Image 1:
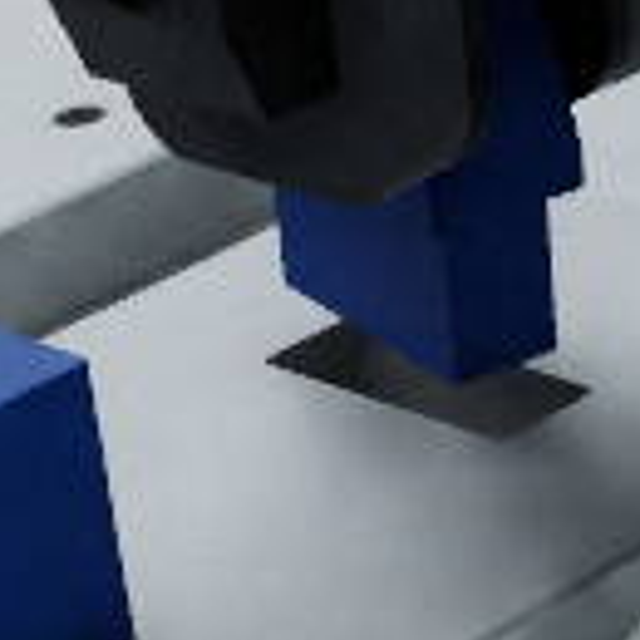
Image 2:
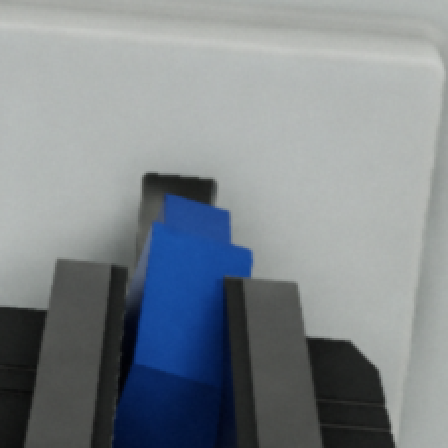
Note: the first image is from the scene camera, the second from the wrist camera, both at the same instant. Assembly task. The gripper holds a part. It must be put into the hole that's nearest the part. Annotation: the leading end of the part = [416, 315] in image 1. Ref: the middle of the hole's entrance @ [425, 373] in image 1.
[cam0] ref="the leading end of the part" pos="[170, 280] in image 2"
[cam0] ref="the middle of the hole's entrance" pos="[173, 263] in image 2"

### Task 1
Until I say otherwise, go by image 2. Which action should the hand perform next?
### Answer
Twist the part 13.8° counterclockwise, as seen from its rear end. Then push it straight in.

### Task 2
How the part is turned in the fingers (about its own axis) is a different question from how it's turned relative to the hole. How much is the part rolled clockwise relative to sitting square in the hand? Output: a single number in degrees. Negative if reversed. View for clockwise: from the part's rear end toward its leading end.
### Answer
12.1
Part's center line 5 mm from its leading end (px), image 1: [409, 233]
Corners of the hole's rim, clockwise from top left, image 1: [262, 361], [352, 313], [595, 384], [504, 437]
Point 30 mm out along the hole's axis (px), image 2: [166, 419]
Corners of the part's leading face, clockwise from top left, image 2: [165, 192], [230, 211], [175, 365], [112, 347]
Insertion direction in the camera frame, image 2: [0.09, -0.30, 0.95]
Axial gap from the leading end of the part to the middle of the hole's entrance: 3.7 mm
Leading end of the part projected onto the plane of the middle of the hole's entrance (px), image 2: [171, 264]
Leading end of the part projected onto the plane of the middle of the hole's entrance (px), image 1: [423, 374]
